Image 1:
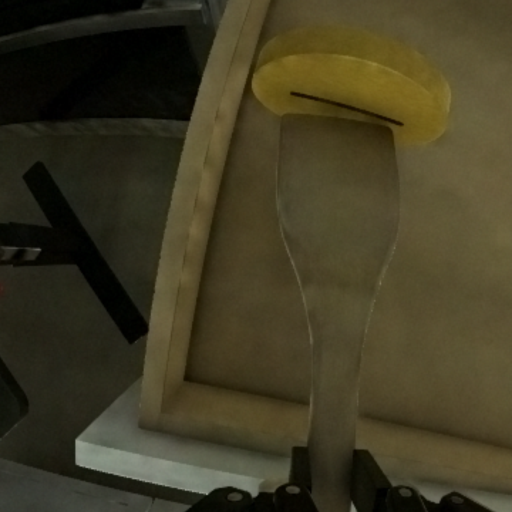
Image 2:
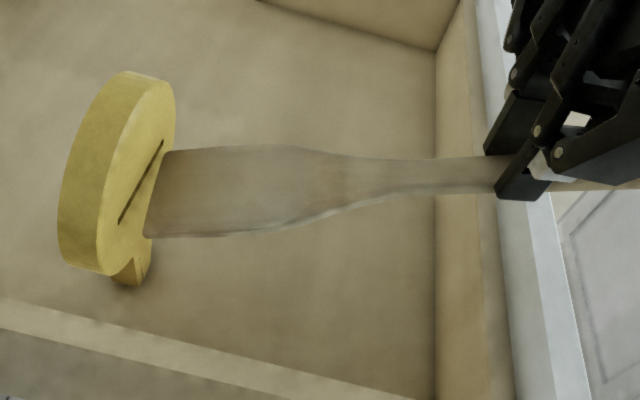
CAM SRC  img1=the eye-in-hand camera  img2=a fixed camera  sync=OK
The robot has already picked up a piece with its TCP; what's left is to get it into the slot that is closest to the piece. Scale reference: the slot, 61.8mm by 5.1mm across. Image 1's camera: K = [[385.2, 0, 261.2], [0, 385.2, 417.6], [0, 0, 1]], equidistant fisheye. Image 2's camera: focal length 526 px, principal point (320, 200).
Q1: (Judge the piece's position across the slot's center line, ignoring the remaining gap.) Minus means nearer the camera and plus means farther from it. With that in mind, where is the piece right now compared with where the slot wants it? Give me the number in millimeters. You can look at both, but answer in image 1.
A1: +4 mm
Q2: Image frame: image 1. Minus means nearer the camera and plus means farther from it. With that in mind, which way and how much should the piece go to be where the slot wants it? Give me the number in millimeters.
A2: -4 mm
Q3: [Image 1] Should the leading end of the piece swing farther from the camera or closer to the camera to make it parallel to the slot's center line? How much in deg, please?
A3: Closer, 17°
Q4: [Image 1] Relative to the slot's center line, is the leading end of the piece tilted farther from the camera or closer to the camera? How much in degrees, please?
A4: Farther, 17°
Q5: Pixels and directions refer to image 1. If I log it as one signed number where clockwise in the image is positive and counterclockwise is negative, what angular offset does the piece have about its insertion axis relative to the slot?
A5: -2°
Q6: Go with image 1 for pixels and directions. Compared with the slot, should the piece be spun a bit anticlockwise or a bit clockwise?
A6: clockwise
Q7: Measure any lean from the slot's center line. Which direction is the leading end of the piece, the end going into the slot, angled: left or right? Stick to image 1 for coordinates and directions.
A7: left
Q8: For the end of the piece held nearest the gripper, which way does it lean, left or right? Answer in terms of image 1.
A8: right
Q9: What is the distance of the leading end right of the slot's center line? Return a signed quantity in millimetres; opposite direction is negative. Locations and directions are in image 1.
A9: -4
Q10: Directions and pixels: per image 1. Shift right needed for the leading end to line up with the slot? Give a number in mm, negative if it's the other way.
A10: 4
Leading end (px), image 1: (337, 118)
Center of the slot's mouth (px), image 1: (348, 107)
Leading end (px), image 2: (152, 192)
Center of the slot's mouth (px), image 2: (142, 178)
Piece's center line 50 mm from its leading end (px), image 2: (247, 187)
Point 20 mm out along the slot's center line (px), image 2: (180, 189)
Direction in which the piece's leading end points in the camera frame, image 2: [-1.00, 0.05, 0.06]
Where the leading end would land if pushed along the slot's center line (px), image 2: (139, 189)
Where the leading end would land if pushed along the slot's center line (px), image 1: (340, 108)
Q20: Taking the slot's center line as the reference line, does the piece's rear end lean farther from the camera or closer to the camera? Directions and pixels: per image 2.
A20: Closer
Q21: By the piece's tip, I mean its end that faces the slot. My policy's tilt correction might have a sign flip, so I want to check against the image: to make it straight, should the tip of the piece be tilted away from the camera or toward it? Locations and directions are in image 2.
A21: The tip should be tilted toward the camera.
